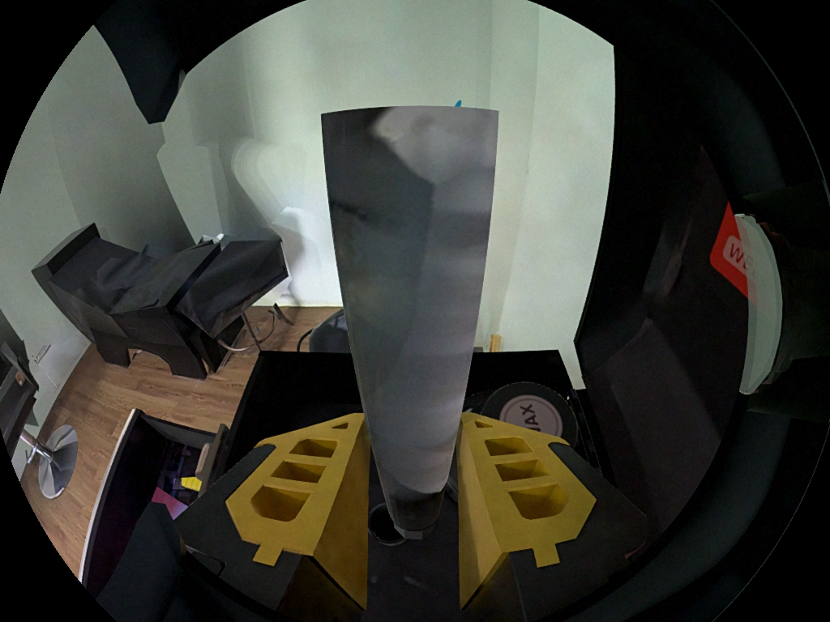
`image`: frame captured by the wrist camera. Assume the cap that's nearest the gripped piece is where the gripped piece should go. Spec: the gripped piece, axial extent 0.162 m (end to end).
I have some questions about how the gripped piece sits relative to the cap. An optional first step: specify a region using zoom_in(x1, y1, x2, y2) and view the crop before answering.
zoom_in(360, 450, 520, 610)
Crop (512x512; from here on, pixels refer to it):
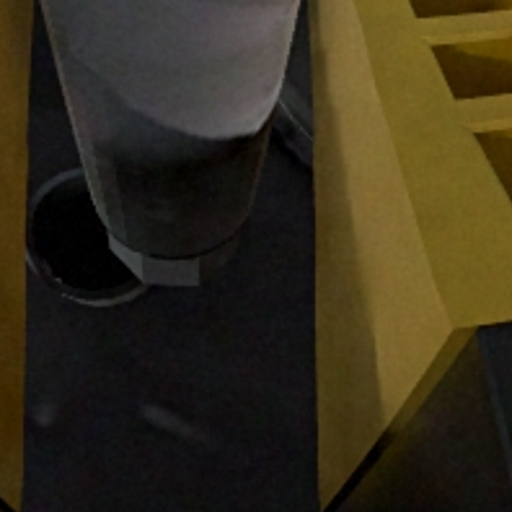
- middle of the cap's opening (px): (92, 232)
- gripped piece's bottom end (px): (174, 230)
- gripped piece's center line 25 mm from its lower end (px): (173, 167)
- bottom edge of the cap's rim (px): (90, 290)
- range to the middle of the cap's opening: 18.1 cm
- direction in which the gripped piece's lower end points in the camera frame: [0.01, 0.89, 0.46]
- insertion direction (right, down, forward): [0.01, 0.75, 0.66]

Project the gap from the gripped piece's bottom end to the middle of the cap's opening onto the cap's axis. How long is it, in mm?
Hard to tell from nearly end-on: roughly 11 to 31 mm. A side view would settle it.
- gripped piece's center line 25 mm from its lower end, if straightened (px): (171, 207)
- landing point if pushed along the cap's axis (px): (176, 244)

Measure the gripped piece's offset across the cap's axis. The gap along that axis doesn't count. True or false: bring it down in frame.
False

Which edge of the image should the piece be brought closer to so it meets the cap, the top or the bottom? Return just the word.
top

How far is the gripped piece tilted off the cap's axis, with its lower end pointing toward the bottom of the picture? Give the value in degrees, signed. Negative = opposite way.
14

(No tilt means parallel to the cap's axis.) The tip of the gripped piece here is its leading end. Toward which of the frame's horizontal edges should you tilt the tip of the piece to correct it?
Toward the top edge

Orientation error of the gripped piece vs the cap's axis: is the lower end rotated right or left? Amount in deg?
0°
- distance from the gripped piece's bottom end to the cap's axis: 15 mm
